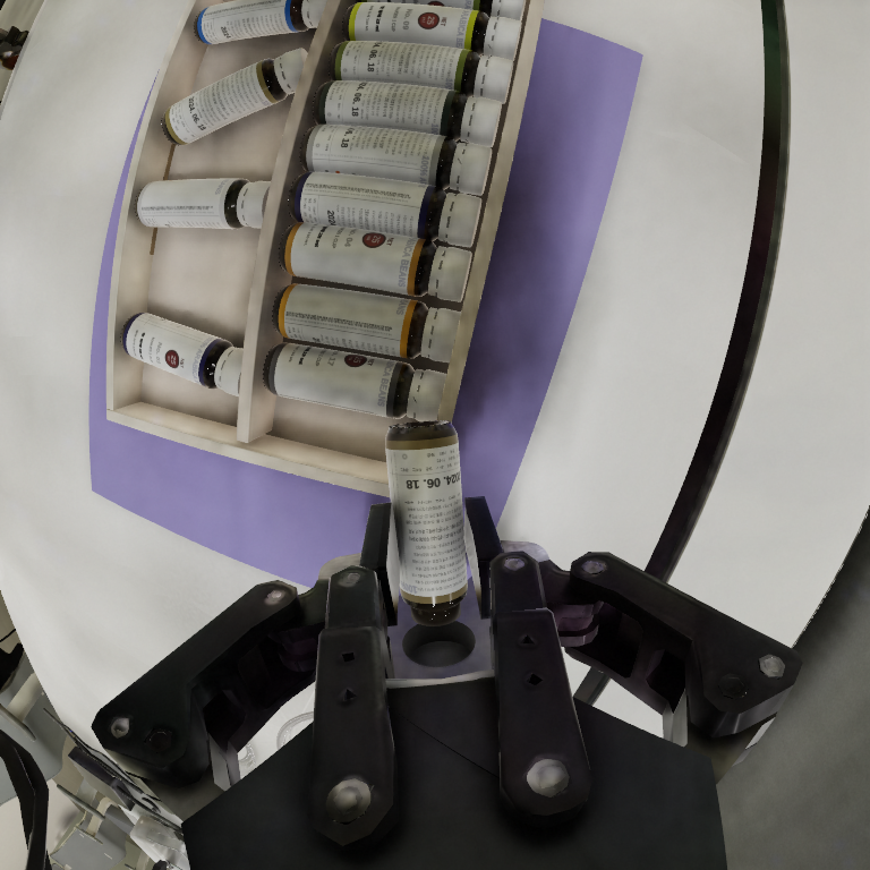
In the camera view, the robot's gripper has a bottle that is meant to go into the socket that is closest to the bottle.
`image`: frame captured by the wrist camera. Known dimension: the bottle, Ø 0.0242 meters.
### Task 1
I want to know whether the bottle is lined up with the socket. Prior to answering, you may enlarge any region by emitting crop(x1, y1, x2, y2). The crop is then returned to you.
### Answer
crop(340, 400, 680, 740)
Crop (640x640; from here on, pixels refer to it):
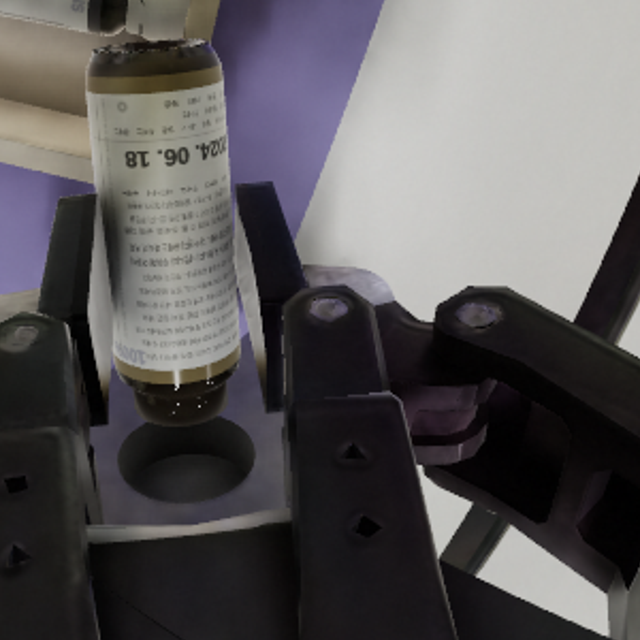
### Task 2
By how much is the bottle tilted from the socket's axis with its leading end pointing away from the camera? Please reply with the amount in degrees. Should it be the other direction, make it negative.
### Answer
-10
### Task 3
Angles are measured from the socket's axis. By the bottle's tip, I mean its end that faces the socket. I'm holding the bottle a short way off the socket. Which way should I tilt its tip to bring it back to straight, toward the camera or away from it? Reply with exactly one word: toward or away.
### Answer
away
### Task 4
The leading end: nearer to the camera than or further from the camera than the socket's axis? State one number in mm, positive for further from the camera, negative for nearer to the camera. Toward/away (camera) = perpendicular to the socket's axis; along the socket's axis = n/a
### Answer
2
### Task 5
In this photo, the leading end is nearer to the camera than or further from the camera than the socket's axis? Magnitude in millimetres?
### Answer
Further, 2 mm
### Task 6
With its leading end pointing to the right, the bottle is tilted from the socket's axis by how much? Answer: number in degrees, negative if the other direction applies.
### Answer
0
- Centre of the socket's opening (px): (186, 455)
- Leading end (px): (181, 402)
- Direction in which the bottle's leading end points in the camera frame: [0.08, 0.99, 0.11]
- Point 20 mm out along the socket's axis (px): (179, 379)
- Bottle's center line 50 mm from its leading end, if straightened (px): (161, 171)
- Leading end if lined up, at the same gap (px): (182, 408)
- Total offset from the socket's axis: 2 mm
